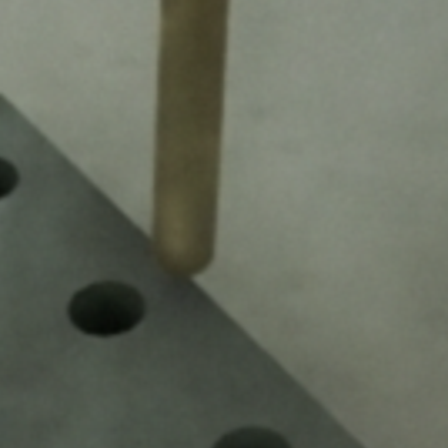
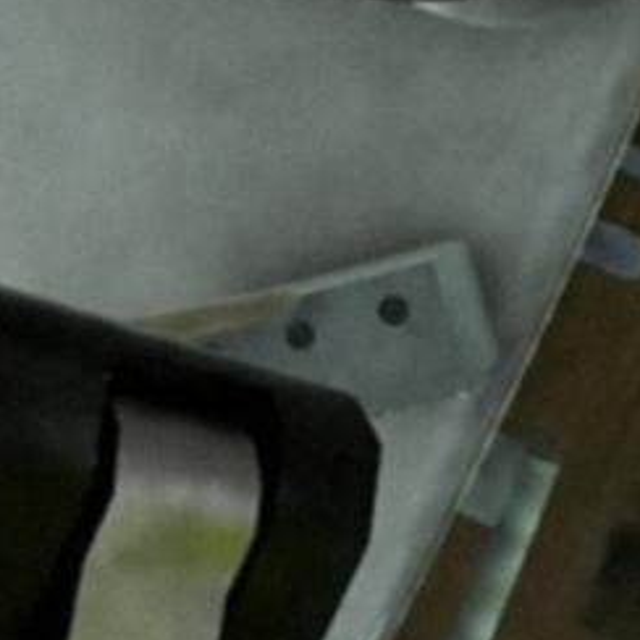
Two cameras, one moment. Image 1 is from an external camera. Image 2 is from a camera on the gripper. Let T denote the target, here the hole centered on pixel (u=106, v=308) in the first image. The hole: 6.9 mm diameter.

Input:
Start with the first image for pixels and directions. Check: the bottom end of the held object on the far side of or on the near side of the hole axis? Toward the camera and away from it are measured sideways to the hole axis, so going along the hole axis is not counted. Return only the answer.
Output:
Far side
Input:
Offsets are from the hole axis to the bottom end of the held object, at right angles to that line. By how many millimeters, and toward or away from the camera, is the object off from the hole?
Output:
4.7 mm away from the camera.
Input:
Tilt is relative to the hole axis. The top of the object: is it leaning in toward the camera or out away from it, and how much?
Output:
Out away from the camera, 5 degrees
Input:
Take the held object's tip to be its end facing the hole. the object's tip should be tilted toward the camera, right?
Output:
no
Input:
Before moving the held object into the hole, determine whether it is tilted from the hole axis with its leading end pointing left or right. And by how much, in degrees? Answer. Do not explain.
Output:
Left, 3°
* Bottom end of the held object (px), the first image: (183, 264)
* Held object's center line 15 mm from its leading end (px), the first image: (189, 125)
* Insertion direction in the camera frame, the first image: [-0.06, 0.79, 0.61]
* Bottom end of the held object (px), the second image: (287, 299)
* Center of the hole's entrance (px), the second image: (299, 334)
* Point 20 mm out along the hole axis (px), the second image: (275, 350)
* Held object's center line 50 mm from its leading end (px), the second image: (201, 318)
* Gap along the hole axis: 0.6 mm
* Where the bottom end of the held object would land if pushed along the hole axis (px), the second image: (288, 298)
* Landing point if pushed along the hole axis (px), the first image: (183, 269)
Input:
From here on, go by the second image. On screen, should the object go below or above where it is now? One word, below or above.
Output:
below
